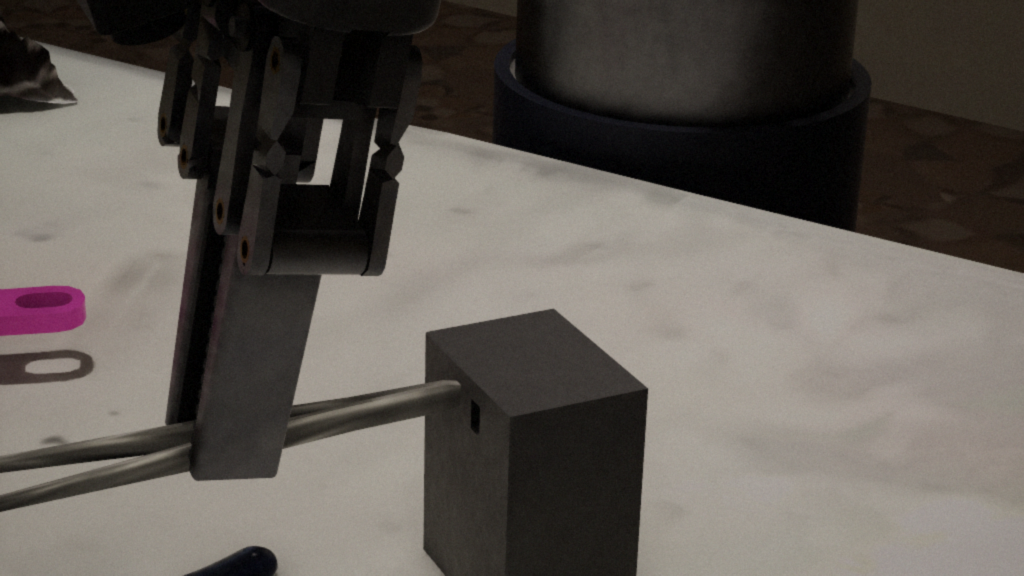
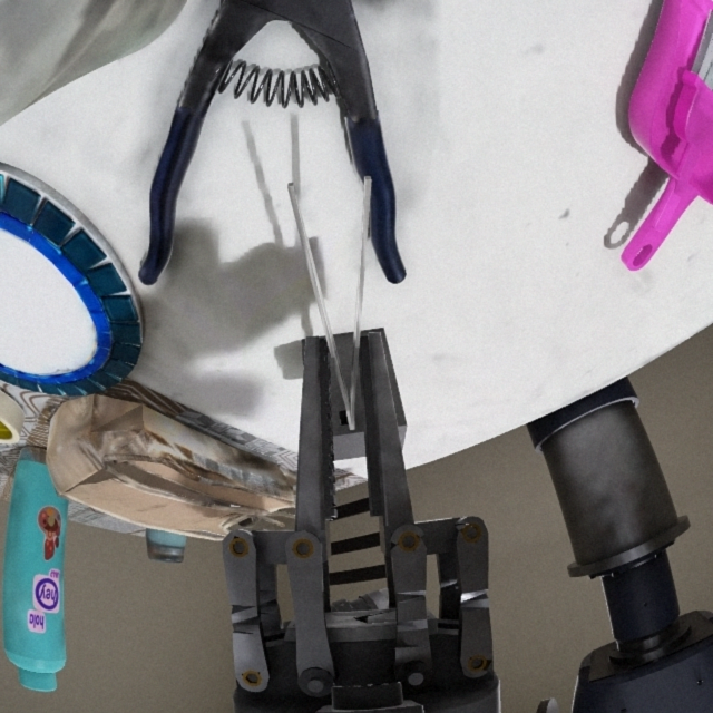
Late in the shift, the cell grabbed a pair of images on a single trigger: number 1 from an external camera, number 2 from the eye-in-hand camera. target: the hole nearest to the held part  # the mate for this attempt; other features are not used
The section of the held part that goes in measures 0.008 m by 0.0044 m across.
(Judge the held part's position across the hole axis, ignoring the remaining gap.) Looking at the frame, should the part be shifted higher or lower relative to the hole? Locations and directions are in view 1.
Lower
